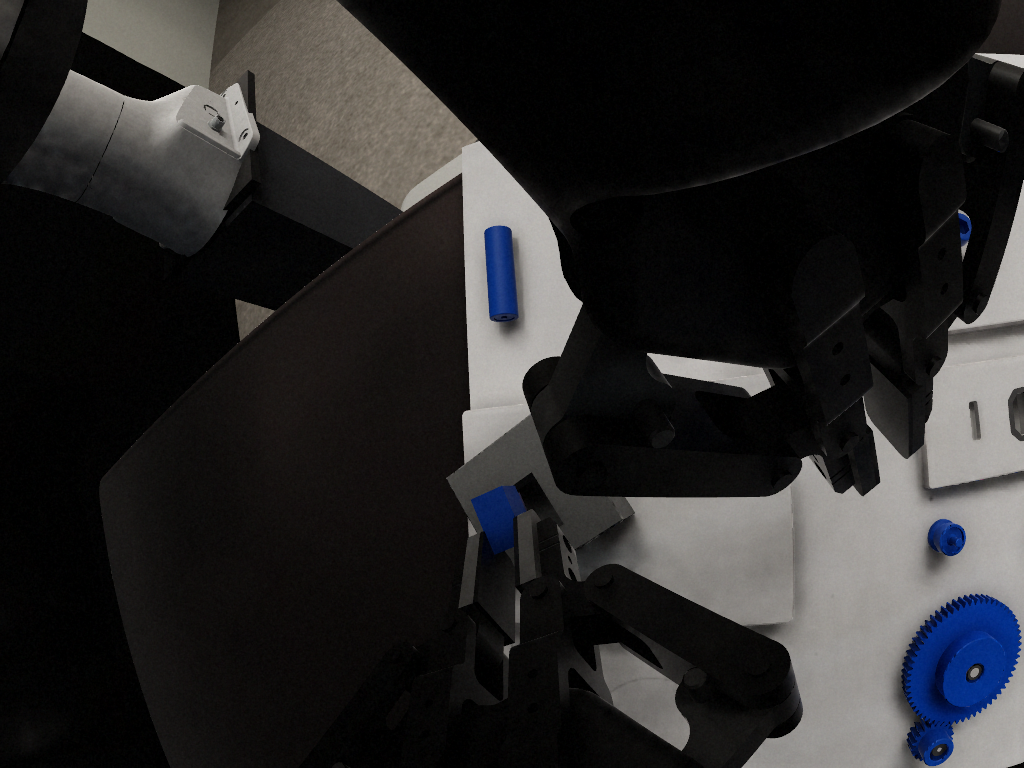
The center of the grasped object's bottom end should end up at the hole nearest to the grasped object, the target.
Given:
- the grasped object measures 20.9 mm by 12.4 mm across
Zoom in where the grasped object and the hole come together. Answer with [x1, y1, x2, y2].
[440, 460, 580, 600]
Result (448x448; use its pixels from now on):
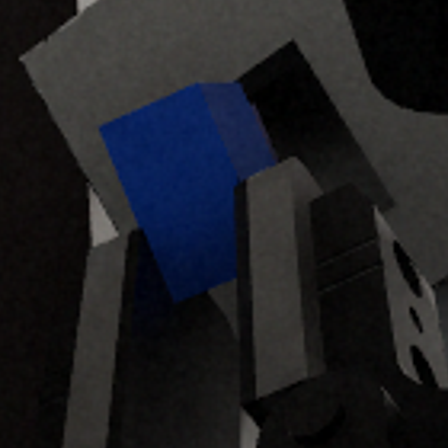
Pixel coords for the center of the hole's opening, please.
(293, 155)
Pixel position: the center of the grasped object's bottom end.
(251, 179)
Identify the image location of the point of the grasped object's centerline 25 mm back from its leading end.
(186, 193)
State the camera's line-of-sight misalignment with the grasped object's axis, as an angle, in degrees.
16.4°
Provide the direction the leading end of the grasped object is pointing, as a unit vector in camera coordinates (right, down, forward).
[0.29, 0.19, 0.94]
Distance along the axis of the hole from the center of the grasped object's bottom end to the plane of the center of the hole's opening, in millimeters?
13.7 mm
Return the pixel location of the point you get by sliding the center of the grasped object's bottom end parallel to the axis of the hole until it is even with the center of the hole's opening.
(295, 167)
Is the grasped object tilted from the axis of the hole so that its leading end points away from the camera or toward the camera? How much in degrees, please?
away, 9.4°
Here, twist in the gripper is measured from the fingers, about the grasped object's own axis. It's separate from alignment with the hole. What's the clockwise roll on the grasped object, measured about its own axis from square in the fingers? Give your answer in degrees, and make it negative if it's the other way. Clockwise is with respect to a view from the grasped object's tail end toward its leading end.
1.1
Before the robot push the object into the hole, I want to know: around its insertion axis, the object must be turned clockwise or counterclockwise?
Counterclockwise
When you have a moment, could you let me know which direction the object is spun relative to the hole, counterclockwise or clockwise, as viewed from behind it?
Clockwise
